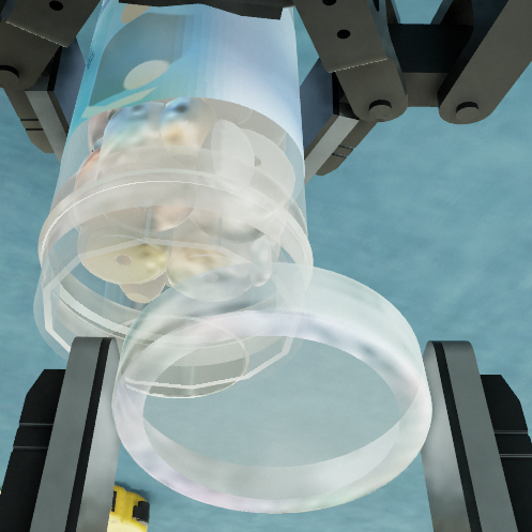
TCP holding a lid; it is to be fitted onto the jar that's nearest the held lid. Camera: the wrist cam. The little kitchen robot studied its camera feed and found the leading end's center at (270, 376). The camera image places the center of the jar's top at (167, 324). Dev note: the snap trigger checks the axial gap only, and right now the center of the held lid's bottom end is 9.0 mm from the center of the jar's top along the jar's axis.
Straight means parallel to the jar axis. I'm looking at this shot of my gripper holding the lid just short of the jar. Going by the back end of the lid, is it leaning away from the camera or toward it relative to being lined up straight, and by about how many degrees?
Toward the camera, 10°

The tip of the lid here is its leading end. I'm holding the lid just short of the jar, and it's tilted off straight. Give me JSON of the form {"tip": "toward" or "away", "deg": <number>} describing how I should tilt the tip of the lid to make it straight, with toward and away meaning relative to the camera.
{"tip": "toward", "deg": 10}

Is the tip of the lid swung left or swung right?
It's swung right.

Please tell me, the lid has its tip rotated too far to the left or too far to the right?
Too far to the right.

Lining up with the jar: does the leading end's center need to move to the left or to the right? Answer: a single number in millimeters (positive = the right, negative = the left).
-19.5

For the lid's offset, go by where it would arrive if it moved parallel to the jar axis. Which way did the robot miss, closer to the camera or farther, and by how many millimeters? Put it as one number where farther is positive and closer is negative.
+2.9 mm

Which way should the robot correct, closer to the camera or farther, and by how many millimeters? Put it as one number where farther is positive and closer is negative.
-2.9 mm

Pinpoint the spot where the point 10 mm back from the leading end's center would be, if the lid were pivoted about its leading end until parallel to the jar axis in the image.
(271, 426)

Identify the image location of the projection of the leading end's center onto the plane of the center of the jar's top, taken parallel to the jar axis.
(268, 335)
